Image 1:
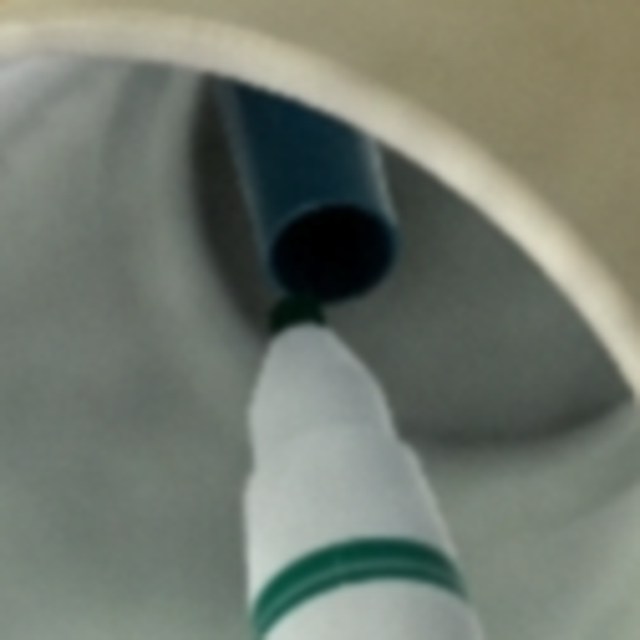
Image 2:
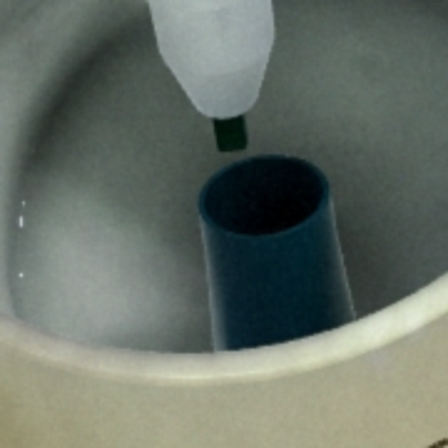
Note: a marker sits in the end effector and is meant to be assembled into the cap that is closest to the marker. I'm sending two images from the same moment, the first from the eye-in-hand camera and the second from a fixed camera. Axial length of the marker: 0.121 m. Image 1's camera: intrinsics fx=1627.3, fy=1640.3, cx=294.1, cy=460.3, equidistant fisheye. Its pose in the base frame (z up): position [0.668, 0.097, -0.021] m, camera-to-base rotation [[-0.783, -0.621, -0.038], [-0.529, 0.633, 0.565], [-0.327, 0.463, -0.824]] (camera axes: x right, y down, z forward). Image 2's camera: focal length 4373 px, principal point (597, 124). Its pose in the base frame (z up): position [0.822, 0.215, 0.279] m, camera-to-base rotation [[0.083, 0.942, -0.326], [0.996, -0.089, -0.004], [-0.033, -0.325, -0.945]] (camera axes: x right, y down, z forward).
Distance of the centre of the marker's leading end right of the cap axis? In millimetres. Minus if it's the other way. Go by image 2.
-2.3

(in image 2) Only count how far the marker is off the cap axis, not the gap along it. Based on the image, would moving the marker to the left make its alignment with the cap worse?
Yes

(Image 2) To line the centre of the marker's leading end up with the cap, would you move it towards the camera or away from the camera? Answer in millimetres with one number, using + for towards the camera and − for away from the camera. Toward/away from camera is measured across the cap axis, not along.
-6.8

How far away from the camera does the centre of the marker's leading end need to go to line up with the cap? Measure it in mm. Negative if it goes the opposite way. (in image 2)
+6.8

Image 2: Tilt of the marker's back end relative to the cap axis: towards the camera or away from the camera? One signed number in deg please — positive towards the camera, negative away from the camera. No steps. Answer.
0
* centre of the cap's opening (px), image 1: (331, 253)
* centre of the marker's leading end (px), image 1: (299, 299)
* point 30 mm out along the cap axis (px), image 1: (383, 464)
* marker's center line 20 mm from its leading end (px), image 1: (333, 450)
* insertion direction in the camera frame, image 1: [-0.14, -0.72, 0.68]
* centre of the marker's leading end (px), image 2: (234, 150)
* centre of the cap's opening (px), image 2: (263, 196)
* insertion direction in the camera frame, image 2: [0.07, 0.78, 0.63]
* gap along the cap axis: 12.3 mm
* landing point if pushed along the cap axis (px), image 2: (249, 239)
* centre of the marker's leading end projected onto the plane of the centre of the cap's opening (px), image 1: (282, 219)

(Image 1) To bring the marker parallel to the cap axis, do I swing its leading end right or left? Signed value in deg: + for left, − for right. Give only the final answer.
0
